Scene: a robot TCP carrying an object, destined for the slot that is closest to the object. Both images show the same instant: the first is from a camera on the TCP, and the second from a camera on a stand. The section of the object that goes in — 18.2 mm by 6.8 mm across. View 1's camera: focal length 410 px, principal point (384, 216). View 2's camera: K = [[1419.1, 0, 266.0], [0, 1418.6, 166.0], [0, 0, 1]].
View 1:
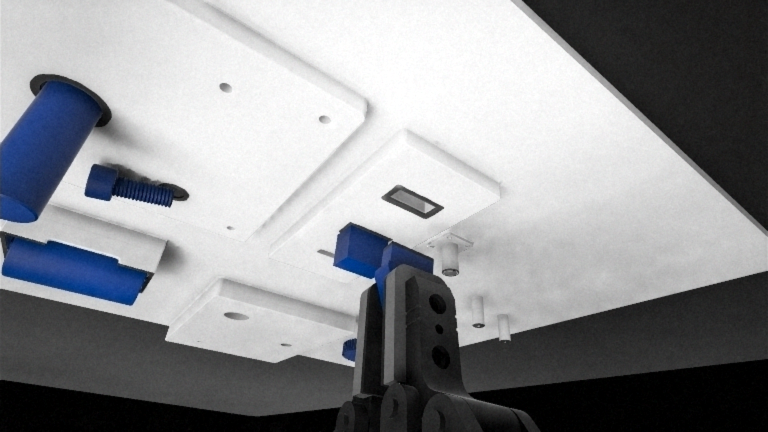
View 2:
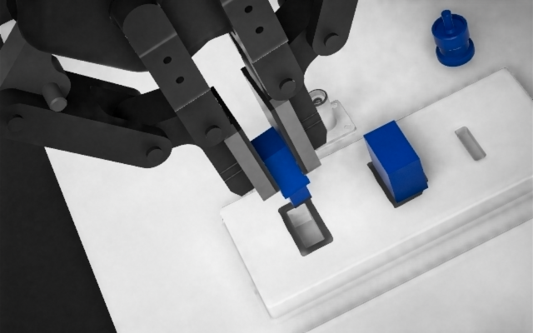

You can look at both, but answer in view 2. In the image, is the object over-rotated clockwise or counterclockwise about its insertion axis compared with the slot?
counterclockwise
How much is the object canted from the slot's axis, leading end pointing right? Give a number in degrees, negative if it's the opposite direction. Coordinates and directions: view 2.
3
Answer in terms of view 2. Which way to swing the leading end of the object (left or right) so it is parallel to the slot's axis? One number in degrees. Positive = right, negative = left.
-3
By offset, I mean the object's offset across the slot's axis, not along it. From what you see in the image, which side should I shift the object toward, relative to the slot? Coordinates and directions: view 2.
The left
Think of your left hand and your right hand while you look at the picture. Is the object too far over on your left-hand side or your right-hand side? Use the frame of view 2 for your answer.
It's too far over on the right-hand side.
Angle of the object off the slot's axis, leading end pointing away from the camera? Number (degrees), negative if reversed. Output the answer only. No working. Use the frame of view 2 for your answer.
6
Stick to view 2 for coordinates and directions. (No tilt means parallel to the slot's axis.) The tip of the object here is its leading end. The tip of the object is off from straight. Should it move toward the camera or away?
toward
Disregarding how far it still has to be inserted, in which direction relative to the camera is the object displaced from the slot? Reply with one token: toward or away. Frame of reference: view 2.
toward
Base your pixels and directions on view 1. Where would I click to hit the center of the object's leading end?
(408, 253)
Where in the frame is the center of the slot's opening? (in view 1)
(413, 203)
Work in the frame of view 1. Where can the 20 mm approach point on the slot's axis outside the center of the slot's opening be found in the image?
(411, 246)
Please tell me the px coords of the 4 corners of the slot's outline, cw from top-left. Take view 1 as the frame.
(388, 197), (399, 189), (437, 208), (425, 215)
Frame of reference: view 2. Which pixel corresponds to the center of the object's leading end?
(290, 184)
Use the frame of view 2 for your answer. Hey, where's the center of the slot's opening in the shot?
(305, 224)
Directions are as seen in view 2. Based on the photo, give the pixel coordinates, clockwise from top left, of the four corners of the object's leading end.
(268, 172), (285, 161), (312, 197), (295, 208)
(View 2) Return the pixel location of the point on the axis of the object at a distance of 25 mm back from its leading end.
(268, 145)
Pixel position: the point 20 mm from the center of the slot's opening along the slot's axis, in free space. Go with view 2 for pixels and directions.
(290, 189)
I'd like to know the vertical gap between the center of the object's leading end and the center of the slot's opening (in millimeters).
23 mm
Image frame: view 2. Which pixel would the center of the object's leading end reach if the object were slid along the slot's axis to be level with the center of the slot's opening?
(307, 225)
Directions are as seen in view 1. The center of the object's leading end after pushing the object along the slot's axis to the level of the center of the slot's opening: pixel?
(410, 202)
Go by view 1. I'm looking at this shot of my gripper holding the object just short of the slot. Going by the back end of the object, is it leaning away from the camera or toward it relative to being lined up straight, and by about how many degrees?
Toward the camera, 7°
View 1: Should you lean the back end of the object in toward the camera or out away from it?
away
